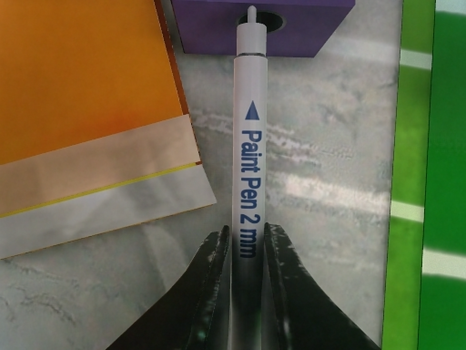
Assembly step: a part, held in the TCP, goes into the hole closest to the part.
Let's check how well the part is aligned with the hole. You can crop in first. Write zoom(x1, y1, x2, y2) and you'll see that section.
zoom(180, 0, 310, 130)
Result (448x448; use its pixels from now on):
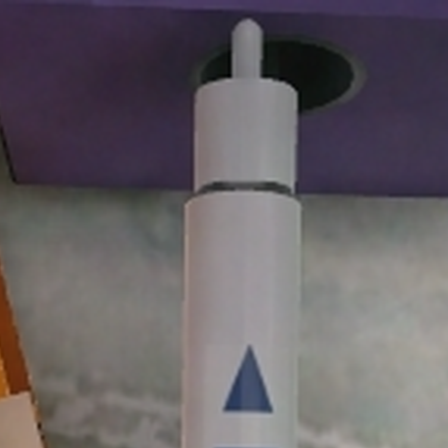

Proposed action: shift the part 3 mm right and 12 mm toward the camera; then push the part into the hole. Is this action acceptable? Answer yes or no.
No. That move goes the wrong way. Swing the part's rear end 7° toward the camera, pivoting on its leading end. Shift the part 3 mm right and 12 mm away from the camera. Then guide it straight in.

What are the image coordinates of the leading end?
(247, 21)

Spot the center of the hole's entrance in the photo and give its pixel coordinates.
(276, 79)

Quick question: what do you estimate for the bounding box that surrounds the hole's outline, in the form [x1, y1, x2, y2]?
[200, 41, 353, 113]

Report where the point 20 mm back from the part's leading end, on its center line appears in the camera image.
(243, 281)

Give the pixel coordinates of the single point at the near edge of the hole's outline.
(278, 41)

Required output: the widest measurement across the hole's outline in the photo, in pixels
154 px

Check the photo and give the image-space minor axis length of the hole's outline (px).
72 px

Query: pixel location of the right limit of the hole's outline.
(354, 78)

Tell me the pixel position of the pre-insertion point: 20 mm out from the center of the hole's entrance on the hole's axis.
(273, 304)

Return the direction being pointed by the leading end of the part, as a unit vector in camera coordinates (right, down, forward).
[0.01, -1.00, -0.10]

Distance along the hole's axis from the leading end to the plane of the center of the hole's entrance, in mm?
1 mm

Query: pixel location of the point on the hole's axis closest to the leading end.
(276, 90)

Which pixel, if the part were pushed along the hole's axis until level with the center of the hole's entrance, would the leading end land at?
(247, 9)

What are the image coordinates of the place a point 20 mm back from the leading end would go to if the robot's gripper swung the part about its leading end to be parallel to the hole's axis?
(243, 274)
